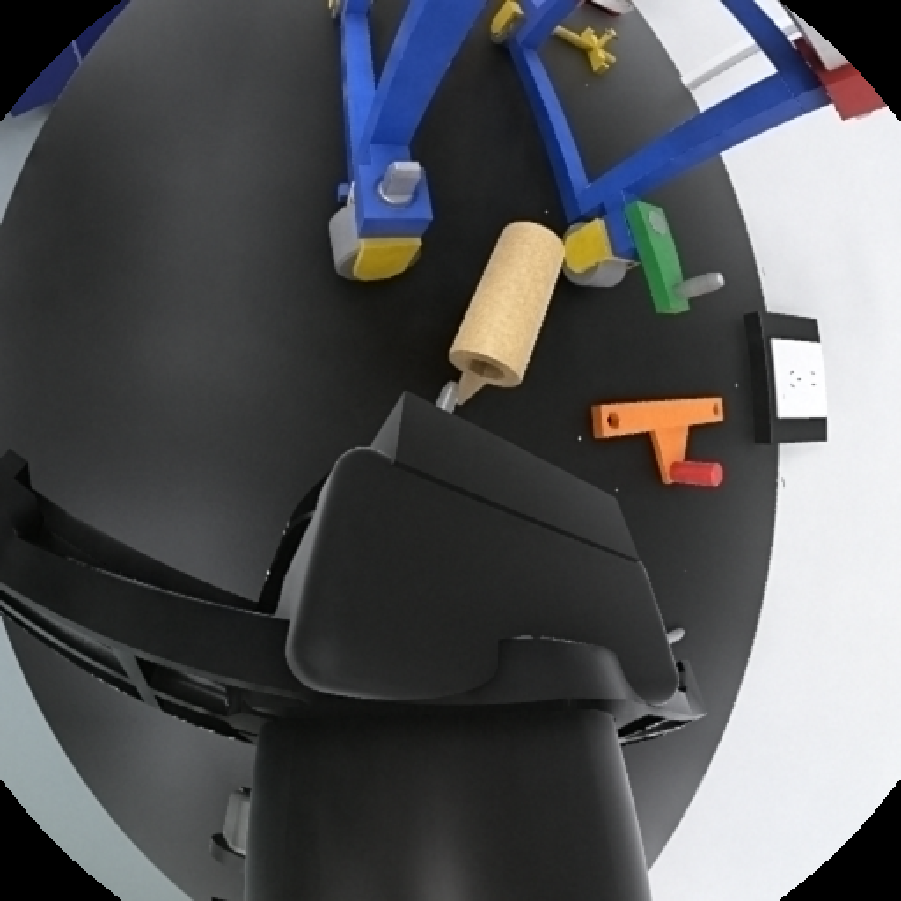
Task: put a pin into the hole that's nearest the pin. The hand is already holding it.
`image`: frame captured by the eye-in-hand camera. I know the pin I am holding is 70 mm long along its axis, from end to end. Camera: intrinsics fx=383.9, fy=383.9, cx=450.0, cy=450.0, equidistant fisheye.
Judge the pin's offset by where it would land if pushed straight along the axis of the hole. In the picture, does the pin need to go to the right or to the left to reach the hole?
It needs to go to the right.
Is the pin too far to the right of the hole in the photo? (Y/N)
N
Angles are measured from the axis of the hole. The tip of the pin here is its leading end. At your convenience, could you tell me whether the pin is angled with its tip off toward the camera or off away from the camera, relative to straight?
Away
